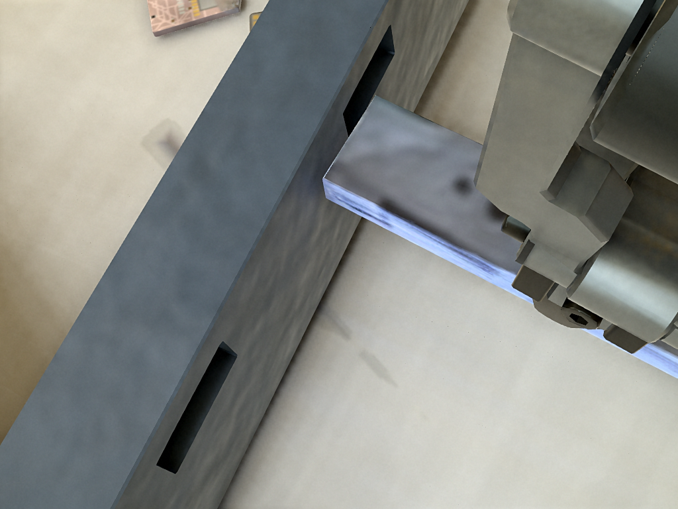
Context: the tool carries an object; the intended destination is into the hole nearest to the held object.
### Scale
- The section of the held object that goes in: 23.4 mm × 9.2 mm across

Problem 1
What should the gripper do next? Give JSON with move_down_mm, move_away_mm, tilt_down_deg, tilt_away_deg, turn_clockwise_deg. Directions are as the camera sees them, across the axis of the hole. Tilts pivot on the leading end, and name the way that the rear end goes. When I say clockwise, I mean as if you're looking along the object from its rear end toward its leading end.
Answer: {"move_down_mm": -14.1, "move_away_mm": 6.9, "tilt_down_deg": -6, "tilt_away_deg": 0, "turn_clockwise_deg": -1}

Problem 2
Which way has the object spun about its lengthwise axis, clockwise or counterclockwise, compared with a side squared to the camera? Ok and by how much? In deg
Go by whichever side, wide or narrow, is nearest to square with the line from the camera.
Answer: clockwise, 27 degrees

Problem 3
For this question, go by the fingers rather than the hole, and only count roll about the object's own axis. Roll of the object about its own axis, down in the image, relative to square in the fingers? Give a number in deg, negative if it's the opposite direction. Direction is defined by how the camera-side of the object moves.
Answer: -1
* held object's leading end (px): [349, 145]
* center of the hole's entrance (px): [370, 81]
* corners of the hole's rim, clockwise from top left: [391, 21], [394, 53], [349, 141], [342, 112]
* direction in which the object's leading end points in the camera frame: [-0.86, -0.43, 0.28]
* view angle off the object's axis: 71 degrees
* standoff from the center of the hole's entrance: 2.2 mm
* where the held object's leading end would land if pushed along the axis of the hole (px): [340, 142]
